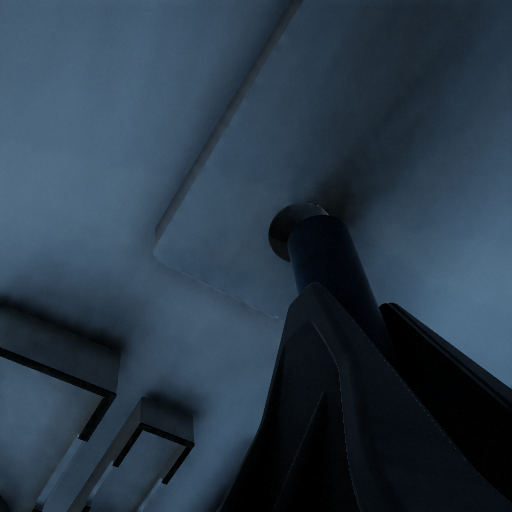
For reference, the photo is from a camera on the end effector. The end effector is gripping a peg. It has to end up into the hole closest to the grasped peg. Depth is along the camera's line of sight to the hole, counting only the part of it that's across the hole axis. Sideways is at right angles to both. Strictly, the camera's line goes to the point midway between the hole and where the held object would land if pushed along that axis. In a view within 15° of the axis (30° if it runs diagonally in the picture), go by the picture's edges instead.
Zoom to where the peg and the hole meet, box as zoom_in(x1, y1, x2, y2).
zoom_in(250, 170, 400, 320)
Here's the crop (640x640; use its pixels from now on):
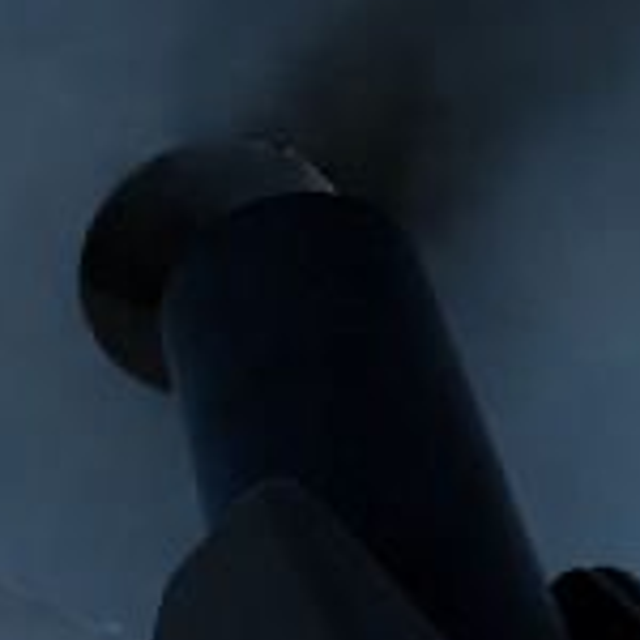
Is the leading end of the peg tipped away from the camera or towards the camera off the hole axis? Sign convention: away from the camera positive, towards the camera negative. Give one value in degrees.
-6.9
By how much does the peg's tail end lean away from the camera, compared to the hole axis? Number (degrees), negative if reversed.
6.9
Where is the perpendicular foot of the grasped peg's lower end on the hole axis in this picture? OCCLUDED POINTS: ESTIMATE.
[245, 324]
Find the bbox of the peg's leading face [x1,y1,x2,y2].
[159, 186, 426, 414]
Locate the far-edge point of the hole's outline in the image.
[276, 378]
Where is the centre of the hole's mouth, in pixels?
[217, 270]
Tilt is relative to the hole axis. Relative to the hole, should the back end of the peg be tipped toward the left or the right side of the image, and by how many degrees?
Toward the right side, 6.9 degrees
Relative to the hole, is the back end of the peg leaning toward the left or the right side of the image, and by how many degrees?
Toward the left side, 6.9 degrees
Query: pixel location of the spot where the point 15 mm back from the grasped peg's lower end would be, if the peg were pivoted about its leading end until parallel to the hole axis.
[355, 415]
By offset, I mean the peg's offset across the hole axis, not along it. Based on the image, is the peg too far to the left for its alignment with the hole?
No
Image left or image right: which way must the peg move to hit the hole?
Image left
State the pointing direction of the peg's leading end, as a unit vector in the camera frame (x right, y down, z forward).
[-0.08, -0.56, 0.82]
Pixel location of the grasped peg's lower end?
[293, 303]
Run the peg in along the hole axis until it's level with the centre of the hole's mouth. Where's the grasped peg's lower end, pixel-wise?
[263, 250]
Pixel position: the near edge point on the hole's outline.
[156, 157]
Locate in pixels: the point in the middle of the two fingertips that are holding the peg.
[386, 567]
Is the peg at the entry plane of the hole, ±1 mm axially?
No
